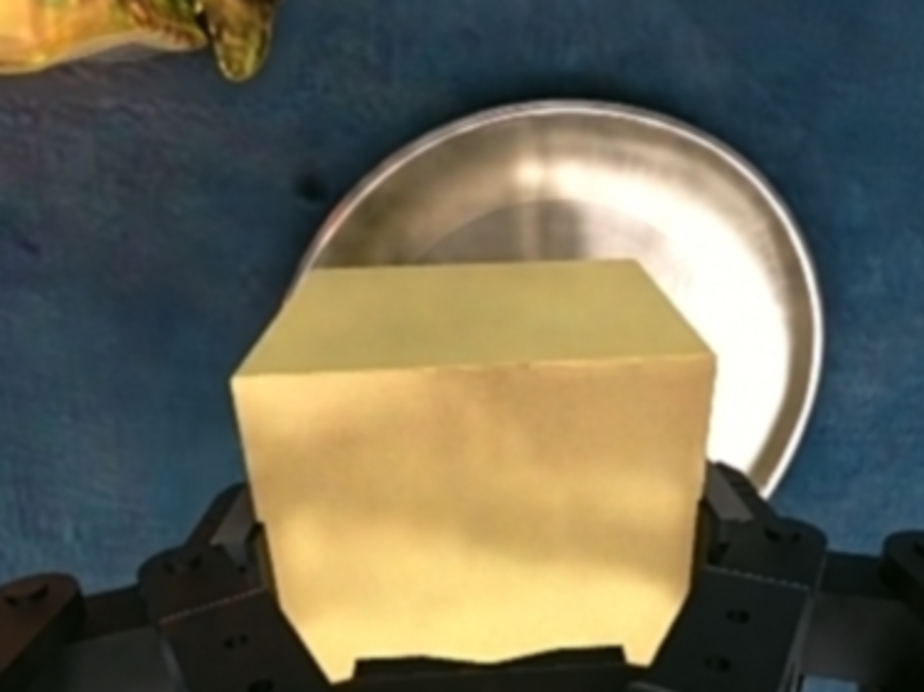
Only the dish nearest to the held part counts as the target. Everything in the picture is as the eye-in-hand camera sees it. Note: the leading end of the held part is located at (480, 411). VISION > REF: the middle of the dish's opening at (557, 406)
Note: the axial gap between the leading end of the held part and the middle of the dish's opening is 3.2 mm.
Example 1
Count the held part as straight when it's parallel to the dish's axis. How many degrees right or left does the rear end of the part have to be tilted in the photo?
4° right.
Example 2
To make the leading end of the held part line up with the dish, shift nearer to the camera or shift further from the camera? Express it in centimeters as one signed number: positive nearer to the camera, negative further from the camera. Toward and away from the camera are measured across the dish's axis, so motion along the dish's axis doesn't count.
-0.70
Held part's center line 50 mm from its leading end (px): (486, 515)
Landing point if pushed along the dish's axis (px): (479, 406)
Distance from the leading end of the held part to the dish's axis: 1.93 cm
